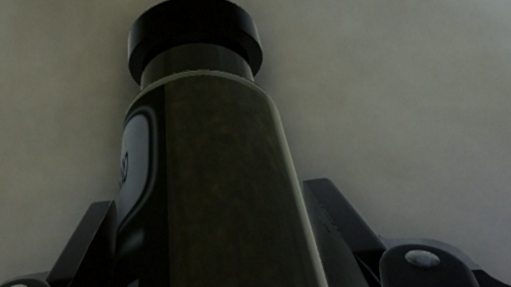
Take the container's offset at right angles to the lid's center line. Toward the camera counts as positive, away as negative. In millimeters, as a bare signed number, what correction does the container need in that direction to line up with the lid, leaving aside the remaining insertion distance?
-3.1

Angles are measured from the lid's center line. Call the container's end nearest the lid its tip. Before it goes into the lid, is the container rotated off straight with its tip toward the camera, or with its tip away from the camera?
It's rotated with its tip away from the camera.

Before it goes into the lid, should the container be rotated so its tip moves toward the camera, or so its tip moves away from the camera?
It should be rotated so its tip moves toward the camera.

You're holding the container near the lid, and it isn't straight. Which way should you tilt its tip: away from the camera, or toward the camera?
toward
